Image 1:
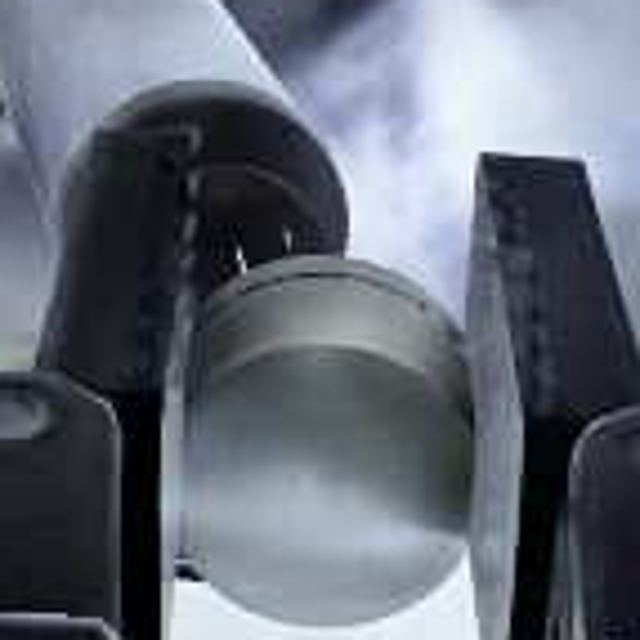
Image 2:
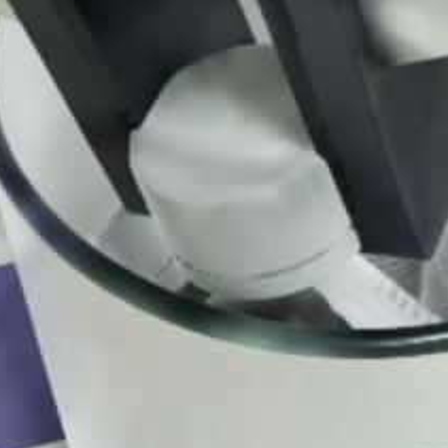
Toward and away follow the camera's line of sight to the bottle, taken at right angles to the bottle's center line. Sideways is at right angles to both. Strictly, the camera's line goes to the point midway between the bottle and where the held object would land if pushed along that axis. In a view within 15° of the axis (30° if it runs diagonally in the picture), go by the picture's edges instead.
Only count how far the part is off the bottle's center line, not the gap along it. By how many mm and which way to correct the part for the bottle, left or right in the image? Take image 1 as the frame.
1.7 mm left
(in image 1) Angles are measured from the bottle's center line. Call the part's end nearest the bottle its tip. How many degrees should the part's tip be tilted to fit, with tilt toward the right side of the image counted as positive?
-12.6°
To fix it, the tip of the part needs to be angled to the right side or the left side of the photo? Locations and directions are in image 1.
It needs to be angled to the left side.
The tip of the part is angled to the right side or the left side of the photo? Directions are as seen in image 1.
It is angled to the right side.
